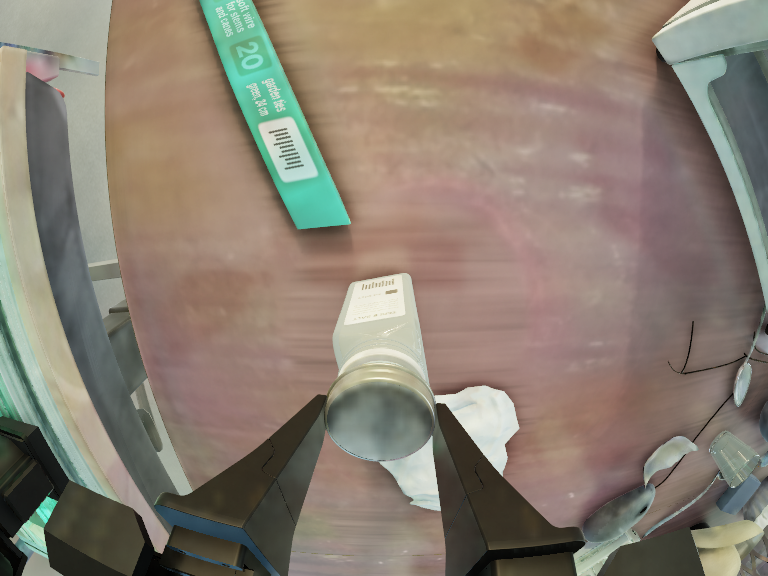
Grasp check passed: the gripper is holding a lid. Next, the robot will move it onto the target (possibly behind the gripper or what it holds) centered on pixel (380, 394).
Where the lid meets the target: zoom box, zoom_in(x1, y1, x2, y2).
zoom_in(300, 320, 480, 500)
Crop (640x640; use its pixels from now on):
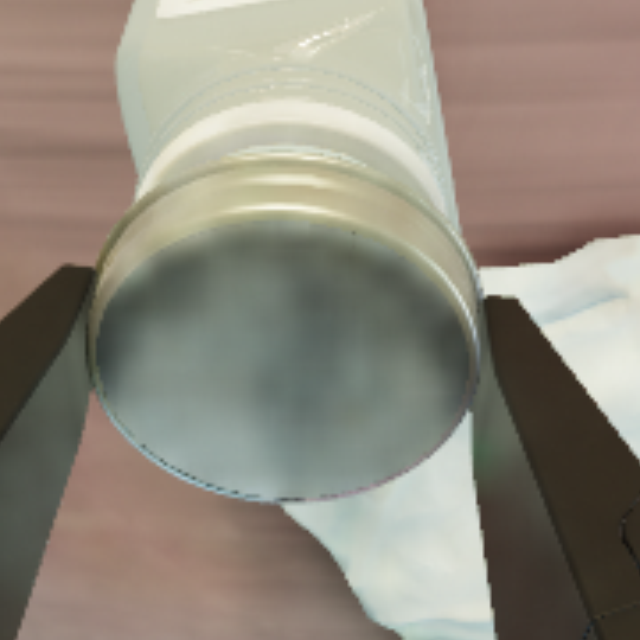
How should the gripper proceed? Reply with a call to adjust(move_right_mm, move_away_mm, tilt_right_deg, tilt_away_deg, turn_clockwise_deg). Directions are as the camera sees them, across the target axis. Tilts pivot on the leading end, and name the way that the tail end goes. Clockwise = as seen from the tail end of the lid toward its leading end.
adjust(-0.1, 0.0, 2, -1, 0)
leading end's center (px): (286,312)
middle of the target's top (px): (287,263)
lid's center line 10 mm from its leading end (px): (282,368)
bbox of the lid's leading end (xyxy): [92, 146, 483, 452]
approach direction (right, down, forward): [0.01, -0.32, 0.95]
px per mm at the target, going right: 8.3
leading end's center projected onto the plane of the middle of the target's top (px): (288,263)
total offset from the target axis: 0 mm
